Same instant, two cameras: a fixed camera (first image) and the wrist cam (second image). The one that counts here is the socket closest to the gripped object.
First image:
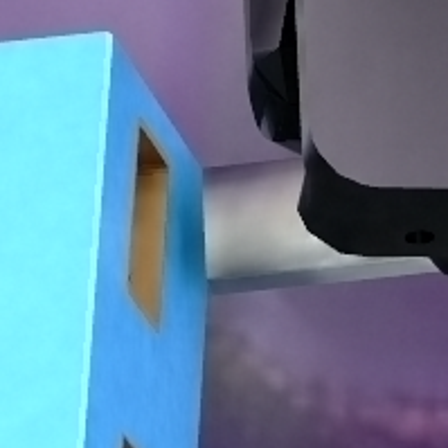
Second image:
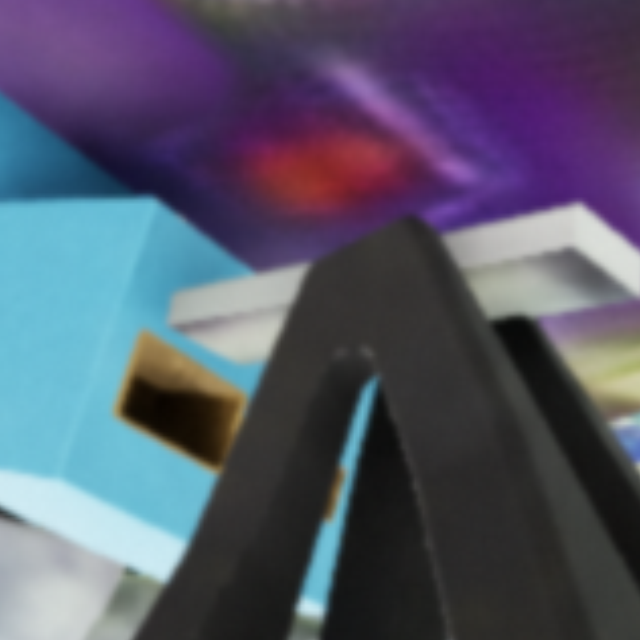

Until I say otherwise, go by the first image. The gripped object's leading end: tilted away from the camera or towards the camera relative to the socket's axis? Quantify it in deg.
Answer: towards, 9°
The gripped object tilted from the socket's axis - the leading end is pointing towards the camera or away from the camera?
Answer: towards
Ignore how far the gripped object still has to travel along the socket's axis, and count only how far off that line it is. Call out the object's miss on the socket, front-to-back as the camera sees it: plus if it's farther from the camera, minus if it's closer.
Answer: +9.1 mm
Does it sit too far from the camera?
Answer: Yes.
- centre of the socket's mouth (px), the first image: [149, 225]
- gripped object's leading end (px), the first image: [207, 231]
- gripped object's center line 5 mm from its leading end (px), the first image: [255, 226]
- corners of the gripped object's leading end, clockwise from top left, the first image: [201, 166], [208, 184], [213, 297], [206, 279]
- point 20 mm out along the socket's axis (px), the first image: [336, 207]
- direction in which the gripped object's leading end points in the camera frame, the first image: [-0.98, 0.11, 0.15]
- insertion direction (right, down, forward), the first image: [-0.95, 0.09, 0.30]
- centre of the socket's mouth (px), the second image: [183, 404]
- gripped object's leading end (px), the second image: [209, 329]
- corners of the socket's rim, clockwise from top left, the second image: [145, 334], [242, 396], [219, 471], [118, 414]
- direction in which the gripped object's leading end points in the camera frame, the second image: [-0.84, 0.19, 0.50]
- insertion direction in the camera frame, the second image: [-0.87, 0.03, 0.50]
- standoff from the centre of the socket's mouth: 3.5 mm
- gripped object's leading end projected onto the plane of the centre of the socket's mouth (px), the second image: [188, 328]
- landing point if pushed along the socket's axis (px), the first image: [176, 234]
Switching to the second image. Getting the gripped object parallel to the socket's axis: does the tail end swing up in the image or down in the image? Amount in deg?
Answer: down, 9°
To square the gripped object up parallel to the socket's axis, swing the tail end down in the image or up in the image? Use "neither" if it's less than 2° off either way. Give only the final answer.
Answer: down
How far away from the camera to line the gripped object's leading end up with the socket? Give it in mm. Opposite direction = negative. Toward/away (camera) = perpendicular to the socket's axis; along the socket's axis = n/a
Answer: -0.1
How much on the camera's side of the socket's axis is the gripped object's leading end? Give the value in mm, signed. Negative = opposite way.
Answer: -0.1
